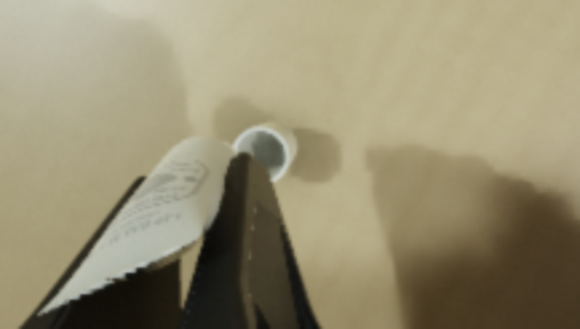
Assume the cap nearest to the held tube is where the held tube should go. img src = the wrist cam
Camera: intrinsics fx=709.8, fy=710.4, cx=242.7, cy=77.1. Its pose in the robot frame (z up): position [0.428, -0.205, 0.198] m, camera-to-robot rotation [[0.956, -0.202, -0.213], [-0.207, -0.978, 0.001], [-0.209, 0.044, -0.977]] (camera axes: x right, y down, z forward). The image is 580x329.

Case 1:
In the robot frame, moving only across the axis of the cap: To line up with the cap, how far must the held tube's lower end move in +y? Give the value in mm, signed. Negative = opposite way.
-5.2

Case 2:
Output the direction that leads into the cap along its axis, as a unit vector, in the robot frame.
[0.00, 0.00, -1.00]

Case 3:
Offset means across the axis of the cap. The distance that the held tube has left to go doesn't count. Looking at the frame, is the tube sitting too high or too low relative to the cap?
Too high

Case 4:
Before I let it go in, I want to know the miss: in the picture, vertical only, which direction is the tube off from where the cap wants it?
Up

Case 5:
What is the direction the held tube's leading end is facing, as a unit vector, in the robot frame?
[0.00, 0.10, -1.00]

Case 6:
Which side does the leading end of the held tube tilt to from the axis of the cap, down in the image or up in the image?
up

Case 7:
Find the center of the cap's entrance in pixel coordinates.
(260, 155)

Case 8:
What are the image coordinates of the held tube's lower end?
(221, 155)

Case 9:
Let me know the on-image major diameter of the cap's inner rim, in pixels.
50 px

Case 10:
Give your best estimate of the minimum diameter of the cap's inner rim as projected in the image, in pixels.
48 px

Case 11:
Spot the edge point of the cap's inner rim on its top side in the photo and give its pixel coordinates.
(260, 130)

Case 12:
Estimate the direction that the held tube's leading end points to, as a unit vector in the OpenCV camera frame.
[0.19, -0.14, 0.97]

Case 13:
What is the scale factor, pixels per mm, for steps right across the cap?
3.8

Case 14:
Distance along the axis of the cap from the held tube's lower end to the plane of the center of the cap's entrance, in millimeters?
Hard to tell from nearly end-on: probably 18 to 37 mm. A side view would help.

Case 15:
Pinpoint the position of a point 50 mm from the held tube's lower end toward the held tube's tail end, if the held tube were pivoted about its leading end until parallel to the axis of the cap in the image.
(139, 207)

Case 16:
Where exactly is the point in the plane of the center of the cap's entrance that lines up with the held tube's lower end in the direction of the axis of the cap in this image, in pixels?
(250, 137)
